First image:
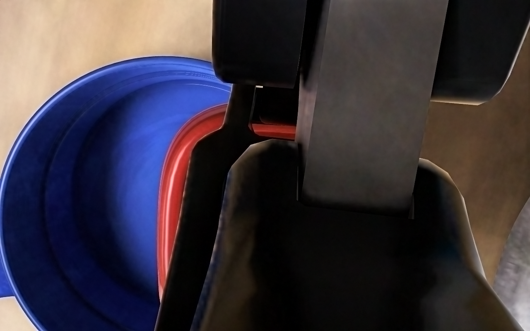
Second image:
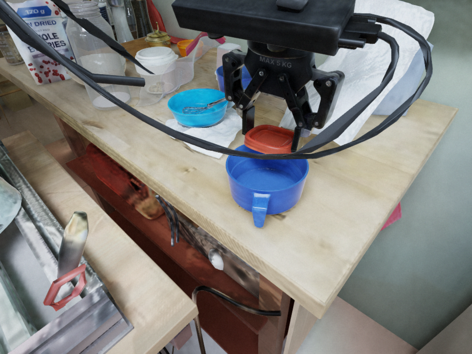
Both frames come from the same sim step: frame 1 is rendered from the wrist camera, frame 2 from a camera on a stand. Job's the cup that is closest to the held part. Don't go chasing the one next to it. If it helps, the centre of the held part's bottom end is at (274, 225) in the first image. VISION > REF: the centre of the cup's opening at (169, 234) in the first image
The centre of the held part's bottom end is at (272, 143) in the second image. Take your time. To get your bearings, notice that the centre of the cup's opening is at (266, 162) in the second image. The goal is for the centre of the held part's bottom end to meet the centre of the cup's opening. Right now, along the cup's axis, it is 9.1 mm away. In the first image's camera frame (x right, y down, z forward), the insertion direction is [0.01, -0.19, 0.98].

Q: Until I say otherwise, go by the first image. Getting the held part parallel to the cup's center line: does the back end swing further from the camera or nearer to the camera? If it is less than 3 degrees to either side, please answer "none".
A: none
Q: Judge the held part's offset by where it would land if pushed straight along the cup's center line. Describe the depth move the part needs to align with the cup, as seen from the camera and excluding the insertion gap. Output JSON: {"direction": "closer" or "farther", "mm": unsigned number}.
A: {"direction": "farther", "mm": 14.6}
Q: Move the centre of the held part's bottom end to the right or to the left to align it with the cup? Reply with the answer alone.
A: left
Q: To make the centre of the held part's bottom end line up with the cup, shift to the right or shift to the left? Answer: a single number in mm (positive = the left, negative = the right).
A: +29.1
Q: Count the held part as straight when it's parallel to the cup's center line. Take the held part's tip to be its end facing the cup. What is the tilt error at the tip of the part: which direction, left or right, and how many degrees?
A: Left, 9°
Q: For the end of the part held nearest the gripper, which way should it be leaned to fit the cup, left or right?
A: left
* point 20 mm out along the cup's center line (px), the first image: (156, 257)
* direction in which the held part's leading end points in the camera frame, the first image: [-0.13, -0.23, 0.96]
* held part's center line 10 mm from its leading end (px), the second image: (273, 136)
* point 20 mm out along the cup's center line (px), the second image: (267, 150)
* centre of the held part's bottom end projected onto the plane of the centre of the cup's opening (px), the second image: (271, 149)
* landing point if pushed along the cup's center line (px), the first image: (274, 216)
